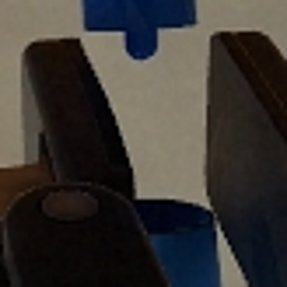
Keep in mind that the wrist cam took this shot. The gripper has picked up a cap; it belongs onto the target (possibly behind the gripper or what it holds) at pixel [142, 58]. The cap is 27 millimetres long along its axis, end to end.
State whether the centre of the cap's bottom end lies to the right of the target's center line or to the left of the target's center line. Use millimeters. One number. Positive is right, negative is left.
0
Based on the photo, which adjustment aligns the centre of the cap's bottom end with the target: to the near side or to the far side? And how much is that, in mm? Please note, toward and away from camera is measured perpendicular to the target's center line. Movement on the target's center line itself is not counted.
Unclear from this view: somewhere between 15 mm to the near side and 3 mm to the far side. I'd look again from closer, or from another side.
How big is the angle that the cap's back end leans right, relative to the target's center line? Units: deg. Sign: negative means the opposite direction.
-1
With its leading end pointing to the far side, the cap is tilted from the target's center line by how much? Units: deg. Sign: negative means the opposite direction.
-5
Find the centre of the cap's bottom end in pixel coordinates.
(150, 214)
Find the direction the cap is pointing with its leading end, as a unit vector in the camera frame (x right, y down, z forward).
[-0.05, -0.99, -0.12]
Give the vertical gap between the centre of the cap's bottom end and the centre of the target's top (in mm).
19
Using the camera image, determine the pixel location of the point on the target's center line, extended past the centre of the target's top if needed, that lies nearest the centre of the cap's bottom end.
(151, 228)
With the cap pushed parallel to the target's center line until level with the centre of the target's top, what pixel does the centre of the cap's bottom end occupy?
(141, 52)
